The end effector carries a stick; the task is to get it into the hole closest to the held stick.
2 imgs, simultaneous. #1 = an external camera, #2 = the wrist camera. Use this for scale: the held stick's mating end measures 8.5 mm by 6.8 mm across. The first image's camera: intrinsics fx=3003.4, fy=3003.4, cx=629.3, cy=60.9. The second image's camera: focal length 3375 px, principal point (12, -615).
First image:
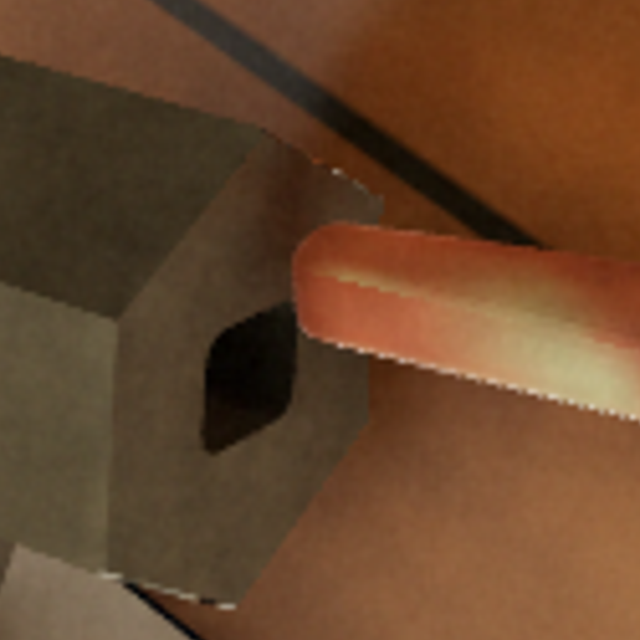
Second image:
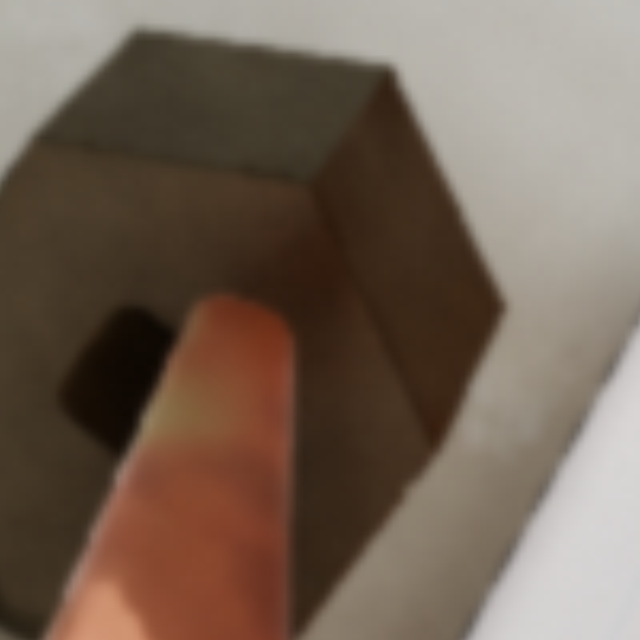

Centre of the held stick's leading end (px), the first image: (301, 276)
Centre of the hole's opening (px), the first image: (250, 376)
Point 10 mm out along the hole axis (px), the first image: (374, 416)
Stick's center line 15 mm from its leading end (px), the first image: (508, 314)
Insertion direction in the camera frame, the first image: [-0.87, -0.22, 0.44]
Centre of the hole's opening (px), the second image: (153, 400)
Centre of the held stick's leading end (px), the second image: (234, 344)
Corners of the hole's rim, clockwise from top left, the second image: (123, 292), (263, 401), (184, 509), (46, 400)
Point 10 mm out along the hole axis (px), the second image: (109, 465)
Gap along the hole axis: 2.3 mm
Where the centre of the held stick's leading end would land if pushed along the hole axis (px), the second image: (243, 330)
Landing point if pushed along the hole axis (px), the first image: (273, 267)
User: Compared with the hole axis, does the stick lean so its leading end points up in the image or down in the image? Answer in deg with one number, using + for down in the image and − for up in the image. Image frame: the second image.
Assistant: -3
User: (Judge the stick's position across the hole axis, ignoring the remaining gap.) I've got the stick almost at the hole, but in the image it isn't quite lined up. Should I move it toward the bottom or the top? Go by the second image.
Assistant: bottom
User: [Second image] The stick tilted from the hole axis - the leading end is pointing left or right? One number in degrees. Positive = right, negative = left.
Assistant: -8
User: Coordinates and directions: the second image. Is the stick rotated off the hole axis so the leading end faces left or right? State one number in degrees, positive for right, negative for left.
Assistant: -8
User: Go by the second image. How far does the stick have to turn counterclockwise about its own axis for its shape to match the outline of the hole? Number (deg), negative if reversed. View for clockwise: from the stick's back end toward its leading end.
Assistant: -15
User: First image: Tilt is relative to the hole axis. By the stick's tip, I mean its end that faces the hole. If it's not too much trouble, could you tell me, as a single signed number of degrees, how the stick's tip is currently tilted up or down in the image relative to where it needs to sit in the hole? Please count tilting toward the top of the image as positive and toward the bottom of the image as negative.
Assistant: -6°
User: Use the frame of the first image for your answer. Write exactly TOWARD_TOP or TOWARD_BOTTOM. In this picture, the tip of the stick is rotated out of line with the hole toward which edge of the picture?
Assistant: TOWARD_BOTTOM
